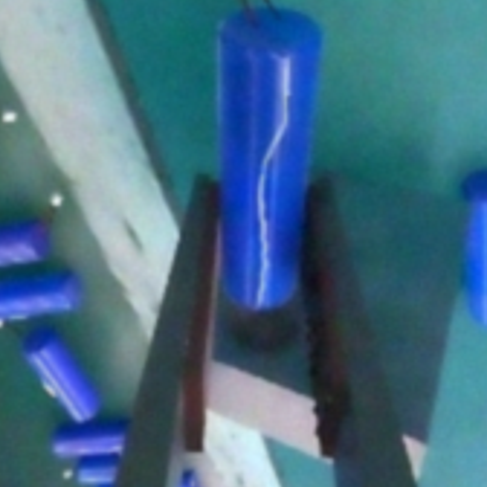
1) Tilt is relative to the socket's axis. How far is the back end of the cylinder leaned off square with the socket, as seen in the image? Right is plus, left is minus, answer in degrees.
3°
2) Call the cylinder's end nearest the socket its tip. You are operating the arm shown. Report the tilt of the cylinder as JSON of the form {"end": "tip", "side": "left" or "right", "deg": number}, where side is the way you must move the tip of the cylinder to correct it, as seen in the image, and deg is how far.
{"end": "tip", "side": "right", "deg": 3}
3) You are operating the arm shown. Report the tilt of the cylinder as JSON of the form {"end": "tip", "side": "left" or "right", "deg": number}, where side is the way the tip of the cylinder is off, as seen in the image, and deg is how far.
{"end": "tip", "side": "left", "deg": 3}
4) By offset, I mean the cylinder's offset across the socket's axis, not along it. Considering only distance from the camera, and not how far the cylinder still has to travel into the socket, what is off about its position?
It is too far from the camera
